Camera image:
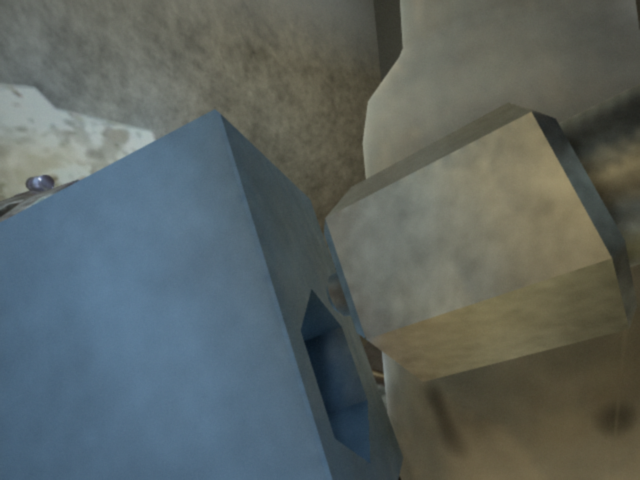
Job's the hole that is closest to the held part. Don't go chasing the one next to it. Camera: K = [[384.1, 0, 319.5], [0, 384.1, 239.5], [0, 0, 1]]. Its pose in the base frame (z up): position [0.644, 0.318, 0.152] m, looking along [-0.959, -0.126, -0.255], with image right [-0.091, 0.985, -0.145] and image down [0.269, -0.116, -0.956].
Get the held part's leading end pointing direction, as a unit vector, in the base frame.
[-0.23, -0.90, -0.37]

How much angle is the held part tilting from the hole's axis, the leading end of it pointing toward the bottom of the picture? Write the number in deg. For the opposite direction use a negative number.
-1

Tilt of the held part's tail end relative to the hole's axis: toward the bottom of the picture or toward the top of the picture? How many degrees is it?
1° down

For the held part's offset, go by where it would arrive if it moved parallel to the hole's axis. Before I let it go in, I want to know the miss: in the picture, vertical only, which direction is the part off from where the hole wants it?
Up

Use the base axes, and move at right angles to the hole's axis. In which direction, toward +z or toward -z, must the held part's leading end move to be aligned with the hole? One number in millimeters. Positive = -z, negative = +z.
16.9

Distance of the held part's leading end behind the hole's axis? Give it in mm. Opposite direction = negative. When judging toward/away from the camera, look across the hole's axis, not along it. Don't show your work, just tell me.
-13.0

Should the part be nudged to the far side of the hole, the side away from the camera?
Yes

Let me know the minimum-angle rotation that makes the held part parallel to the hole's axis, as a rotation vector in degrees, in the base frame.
[-6, -4, 13]

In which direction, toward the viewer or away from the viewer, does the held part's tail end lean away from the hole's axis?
Toward

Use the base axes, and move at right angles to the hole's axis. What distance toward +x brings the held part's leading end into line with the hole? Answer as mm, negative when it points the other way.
-5.7

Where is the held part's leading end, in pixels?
(335, 296)

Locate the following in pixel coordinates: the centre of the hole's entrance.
(339, 370)

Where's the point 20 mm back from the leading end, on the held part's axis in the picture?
(440, 254)

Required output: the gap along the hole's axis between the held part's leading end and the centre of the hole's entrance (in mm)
7.5

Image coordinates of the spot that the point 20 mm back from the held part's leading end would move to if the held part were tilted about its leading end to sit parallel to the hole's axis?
(442, 255)

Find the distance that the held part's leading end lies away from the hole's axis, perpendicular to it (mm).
18.6
